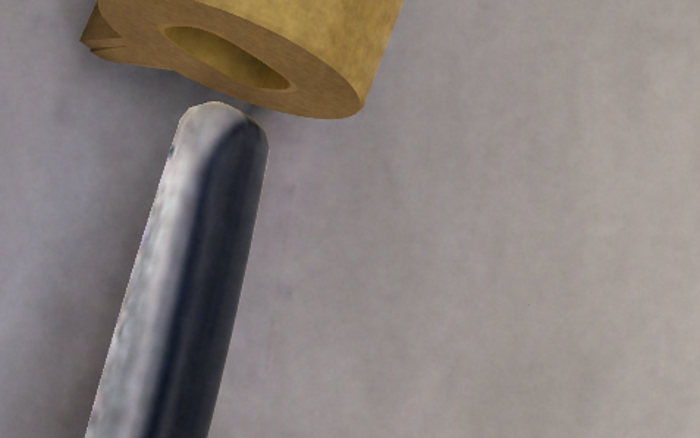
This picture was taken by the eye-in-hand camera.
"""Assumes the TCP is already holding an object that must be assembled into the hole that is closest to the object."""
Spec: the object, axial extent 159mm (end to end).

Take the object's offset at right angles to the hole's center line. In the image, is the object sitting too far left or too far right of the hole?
Right
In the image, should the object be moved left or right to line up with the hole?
Left
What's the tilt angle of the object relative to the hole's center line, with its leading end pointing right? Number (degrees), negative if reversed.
-7
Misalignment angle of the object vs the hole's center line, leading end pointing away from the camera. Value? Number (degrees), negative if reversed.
9
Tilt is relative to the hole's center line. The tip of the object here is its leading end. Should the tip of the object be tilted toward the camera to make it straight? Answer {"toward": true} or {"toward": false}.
{"toward": true}
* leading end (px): [231, 111]
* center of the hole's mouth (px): [227, 59]
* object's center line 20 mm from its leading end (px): [192, 258]
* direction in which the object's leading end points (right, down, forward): [0.24, -0.91, 0.33]
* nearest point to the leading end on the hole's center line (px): [209, 102]
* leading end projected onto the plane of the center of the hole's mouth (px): [249, 67]
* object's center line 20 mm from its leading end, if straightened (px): [172, 255]
